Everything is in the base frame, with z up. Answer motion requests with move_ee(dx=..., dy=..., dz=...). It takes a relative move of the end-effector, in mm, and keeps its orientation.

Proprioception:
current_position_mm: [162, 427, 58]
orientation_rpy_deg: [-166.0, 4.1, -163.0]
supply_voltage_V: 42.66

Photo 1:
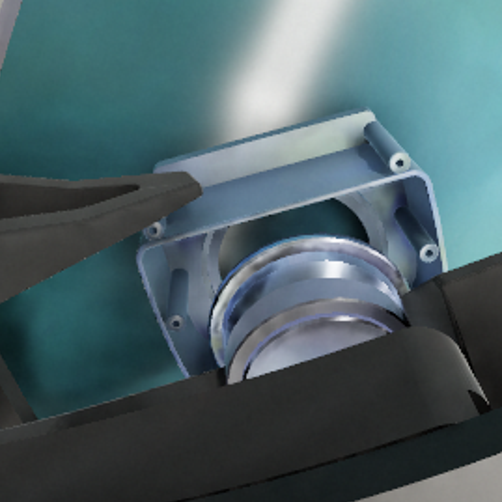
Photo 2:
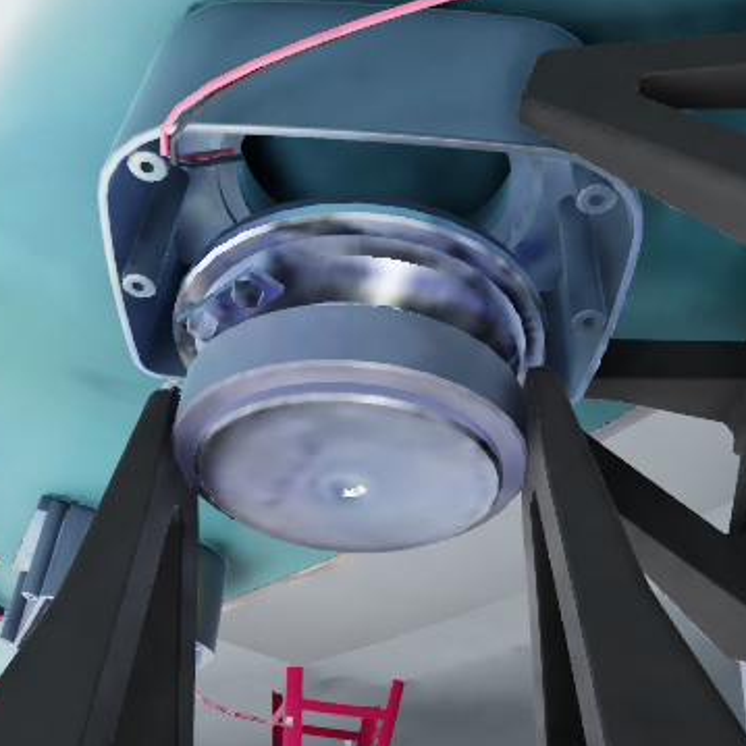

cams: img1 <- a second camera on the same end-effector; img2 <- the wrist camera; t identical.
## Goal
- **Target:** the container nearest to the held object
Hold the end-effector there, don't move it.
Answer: move_ee(dx=0, dy=0, dz=0)

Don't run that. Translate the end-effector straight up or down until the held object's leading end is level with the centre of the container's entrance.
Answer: move_ee(dx=0, dy=0, dz=-9)
